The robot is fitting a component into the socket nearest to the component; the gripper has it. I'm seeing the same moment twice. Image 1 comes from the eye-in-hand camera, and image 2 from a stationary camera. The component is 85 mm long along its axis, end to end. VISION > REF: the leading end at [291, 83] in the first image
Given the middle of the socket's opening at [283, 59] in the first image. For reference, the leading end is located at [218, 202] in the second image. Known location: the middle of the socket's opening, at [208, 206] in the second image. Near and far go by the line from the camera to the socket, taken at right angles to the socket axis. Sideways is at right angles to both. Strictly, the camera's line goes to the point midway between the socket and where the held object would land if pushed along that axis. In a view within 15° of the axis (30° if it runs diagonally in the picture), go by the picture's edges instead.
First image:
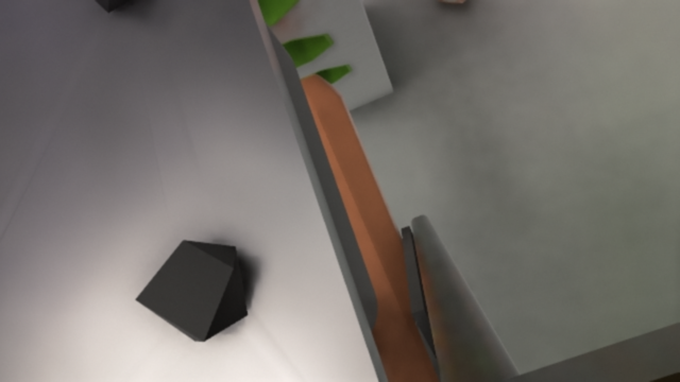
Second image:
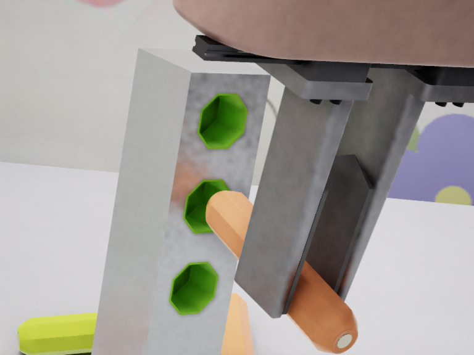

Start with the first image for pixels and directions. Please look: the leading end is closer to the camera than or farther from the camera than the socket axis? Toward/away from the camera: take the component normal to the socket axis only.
closer

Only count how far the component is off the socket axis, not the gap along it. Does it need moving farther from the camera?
Yes.

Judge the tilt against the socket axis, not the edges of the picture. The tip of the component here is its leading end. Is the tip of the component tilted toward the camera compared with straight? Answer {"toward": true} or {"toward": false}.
{"toward": true}

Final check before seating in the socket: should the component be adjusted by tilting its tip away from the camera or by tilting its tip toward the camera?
It should be adjusted by tilting its tip 14° away from the camera.

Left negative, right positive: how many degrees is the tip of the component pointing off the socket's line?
-2°

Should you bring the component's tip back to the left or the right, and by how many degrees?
The right, 2°

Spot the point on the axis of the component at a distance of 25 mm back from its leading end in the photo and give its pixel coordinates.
[338, 192]

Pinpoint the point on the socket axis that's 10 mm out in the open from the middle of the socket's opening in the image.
[301, 103]

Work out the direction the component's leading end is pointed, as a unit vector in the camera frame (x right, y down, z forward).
[-0.39, -0.89, -0.23]

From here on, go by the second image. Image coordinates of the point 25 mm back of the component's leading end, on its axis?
[253, 240]

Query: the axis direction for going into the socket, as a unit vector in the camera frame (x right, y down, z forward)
[-0.58, -0.31, 0.76]

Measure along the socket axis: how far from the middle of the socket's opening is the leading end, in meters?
0.0061 m

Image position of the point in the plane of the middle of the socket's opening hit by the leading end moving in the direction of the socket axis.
[209, 197]

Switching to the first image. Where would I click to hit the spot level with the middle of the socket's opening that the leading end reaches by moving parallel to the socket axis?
[280, 56]

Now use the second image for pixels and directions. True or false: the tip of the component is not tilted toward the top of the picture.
False

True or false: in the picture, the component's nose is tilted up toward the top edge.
True
